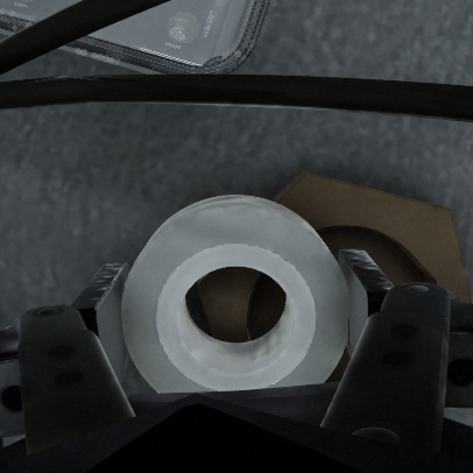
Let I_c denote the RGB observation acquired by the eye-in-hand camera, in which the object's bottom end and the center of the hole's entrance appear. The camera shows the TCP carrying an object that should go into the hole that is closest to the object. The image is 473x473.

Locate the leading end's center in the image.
(239, 295)

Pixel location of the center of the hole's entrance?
(347, 320)

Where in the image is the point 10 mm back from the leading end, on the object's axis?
(240, 307)

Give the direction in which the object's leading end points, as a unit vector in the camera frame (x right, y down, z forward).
[-0.01, -0.16, 0.99]

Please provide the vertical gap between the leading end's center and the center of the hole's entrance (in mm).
8.2

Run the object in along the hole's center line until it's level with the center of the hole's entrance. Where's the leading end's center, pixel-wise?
(239, 289)

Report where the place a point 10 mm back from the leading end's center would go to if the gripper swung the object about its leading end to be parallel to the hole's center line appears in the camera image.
(240, 304)

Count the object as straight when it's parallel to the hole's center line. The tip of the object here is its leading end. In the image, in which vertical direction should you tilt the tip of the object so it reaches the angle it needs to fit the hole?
Down

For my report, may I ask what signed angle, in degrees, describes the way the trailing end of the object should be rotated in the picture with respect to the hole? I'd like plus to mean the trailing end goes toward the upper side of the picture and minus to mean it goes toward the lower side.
+5.3°

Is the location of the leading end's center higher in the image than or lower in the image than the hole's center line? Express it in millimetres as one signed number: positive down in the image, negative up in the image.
-9.3

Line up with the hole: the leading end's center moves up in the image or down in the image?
Down
